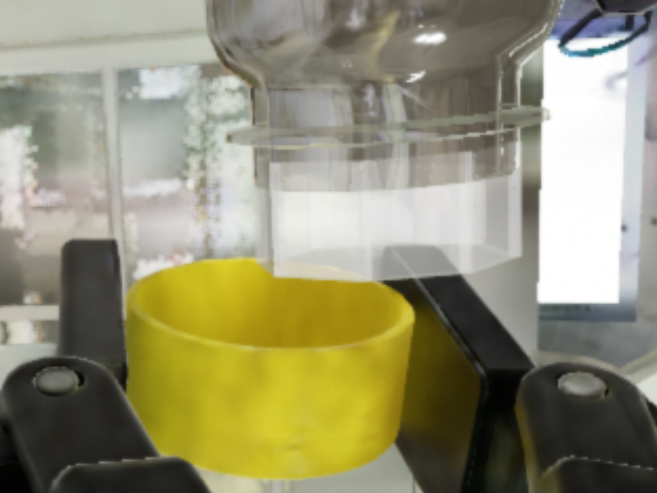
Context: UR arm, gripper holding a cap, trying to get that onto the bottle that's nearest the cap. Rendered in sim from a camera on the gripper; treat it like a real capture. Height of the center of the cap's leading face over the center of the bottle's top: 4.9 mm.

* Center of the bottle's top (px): (383, 260)
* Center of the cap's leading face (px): (267, 300)
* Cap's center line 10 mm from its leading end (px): (261, 376)
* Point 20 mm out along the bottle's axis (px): (385, 428)
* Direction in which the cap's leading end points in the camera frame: [0.00, -0.93, -0.38]
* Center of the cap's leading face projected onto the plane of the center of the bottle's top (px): (266, 259)
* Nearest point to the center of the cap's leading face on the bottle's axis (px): (384, 303)
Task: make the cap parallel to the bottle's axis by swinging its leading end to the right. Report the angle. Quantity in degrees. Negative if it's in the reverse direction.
-6
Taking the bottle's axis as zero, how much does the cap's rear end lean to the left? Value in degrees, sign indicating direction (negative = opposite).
6
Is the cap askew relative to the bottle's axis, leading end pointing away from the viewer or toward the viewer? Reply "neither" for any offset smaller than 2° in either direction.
Toward
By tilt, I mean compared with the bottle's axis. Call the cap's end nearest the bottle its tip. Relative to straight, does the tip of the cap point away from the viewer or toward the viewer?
toward
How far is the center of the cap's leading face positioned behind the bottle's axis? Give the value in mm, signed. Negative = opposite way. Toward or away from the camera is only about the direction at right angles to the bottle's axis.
4.4
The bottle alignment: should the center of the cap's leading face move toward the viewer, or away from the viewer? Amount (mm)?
4.4 mm toward
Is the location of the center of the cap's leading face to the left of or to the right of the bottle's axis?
Left
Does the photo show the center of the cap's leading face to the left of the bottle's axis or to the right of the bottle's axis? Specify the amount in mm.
13.4 mm left
